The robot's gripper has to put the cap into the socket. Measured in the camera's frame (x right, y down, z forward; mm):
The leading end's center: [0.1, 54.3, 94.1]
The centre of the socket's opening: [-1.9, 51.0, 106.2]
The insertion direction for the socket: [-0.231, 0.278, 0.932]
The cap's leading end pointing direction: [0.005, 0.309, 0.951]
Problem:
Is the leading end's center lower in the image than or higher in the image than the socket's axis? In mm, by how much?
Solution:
Lower, 6.7 mm

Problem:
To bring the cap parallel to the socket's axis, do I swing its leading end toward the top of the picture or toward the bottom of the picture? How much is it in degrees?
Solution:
Up, 1°

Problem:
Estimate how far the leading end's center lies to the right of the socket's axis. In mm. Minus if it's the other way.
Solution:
-0.5

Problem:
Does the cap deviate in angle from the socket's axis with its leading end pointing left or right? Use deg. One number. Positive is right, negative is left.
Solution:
14
